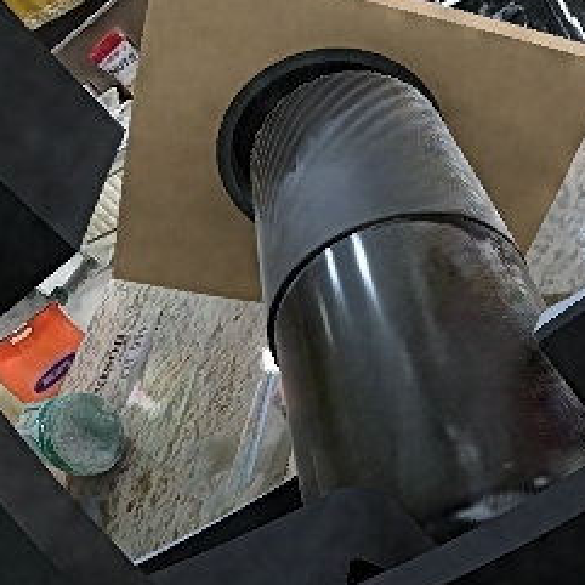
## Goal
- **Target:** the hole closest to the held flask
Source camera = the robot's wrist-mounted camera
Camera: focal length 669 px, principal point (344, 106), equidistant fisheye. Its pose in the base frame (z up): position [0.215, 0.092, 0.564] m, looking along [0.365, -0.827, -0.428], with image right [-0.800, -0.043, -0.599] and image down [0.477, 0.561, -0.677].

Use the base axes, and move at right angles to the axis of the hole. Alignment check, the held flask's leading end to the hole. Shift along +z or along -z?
+z
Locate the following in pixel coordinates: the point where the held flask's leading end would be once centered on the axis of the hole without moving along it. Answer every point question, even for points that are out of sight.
(335, 169)
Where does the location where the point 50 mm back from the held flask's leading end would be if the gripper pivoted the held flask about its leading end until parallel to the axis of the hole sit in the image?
(369, 243)
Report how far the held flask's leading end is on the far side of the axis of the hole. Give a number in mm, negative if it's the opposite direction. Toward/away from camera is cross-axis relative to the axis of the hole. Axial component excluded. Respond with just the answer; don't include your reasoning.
-0.8
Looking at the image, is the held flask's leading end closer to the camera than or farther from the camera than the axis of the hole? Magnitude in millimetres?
closer, 0.8 mm
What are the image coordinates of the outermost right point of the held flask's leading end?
(447, 141)
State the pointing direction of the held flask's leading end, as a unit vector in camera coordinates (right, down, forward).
[-0.15, -0.41, 0.90]
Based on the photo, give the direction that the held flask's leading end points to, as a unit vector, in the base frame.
[0.25, -0.97, -0.02]
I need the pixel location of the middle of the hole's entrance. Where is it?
(332, 154)
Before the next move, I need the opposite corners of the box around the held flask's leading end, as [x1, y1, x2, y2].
[250, 70, 446, 244]
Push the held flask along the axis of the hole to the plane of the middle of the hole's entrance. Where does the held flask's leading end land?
(348, 150)
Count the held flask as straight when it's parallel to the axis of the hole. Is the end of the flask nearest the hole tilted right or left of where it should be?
left
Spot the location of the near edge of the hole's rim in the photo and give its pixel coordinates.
(313, 63)
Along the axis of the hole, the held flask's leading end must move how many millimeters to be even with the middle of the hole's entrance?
10.8 mm
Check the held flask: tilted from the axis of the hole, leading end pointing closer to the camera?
no
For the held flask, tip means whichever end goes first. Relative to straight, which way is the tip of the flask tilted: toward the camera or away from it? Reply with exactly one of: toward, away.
away
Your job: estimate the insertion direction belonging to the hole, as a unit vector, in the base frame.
[0.19, -0.98, 0.00]
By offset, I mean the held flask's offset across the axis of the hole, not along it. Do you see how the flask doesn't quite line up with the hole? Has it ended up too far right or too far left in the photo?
It's ended up too far right.
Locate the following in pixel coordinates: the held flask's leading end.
(351, 164)
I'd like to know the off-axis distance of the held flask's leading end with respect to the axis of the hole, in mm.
6.6 mm
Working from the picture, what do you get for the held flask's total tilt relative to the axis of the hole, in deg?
3.7°
